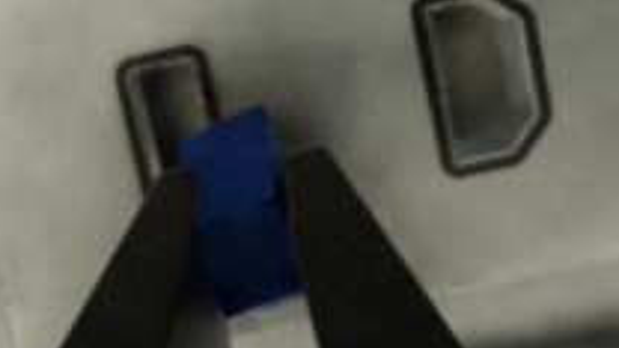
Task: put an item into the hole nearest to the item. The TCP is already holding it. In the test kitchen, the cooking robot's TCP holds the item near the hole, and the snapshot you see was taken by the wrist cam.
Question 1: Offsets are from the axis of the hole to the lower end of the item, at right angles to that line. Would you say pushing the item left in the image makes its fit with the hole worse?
No
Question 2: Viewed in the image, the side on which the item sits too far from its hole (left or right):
Right
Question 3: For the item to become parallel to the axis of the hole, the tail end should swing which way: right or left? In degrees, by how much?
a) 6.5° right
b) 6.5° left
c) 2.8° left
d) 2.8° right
a
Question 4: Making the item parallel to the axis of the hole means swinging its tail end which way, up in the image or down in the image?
up
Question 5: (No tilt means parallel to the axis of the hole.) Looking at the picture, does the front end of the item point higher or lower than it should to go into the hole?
higher
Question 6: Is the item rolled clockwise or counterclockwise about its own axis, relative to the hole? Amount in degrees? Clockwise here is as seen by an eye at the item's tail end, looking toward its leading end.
counterclockwise, 11.2°
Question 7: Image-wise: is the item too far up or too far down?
Too far down
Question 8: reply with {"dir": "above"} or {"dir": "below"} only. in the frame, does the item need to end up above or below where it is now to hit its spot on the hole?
{"dir": "above"}
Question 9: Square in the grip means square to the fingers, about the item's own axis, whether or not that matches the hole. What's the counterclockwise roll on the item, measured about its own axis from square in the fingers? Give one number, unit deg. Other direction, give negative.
+12.4
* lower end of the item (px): [266, 183]
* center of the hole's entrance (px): [178, 145]
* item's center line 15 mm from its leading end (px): [257, 223]
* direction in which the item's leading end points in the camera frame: [0.11, -0.22, 0.97]
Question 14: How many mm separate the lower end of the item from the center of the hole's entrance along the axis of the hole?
Unclear from nearly end-on: roughly 0 to 8 mm. A side view would settle it.
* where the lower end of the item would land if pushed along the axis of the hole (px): [264, 178]
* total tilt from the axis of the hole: 7.7°
